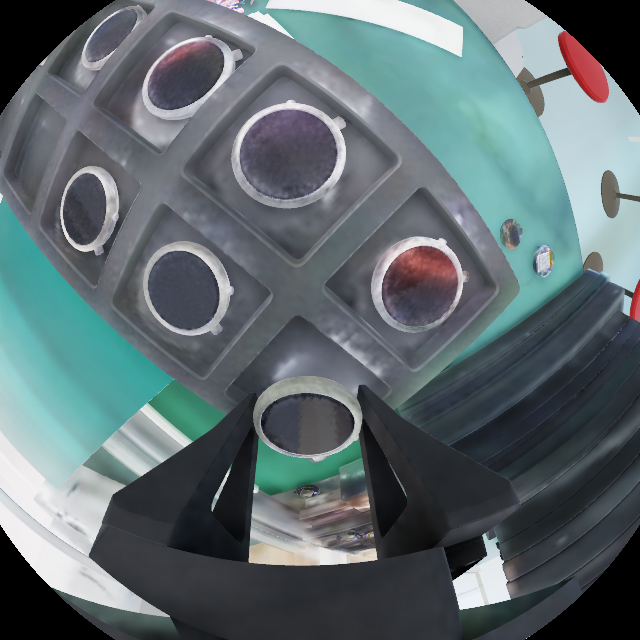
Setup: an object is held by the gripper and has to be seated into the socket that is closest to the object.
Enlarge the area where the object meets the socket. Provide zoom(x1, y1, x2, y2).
zoom(180, 190, 510, 520)
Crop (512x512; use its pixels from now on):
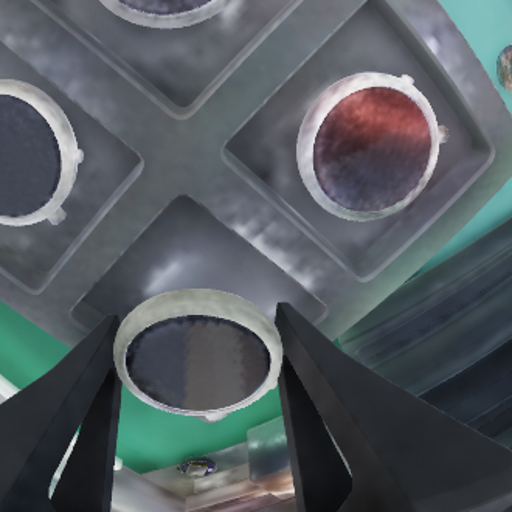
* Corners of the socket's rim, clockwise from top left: [181, 188], [333, 311], [209, 402], [64, 317]
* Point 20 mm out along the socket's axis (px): [197, 363]
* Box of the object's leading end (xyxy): [118, 285, 278, 397]
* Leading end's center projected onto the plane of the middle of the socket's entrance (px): [198, 306]
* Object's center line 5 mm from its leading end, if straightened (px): [198, 361]
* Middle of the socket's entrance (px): [197, 318]
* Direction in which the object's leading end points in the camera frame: [-0.03, -0.41, 0.91]
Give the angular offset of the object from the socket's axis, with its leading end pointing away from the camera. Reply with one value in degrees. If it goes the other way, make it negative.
0
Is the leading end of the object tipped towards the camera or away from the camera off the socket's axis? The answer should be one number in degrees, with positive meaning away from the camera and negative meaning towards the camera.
0
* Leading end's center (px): [198, 349]
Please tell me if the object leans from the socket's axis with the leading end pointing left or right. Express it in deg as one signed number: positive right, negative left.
1
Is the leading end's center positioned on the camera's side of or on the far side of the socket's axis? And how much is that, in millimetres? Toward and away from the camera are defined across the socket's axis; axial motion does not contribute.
Camera's side, 5.1 mm
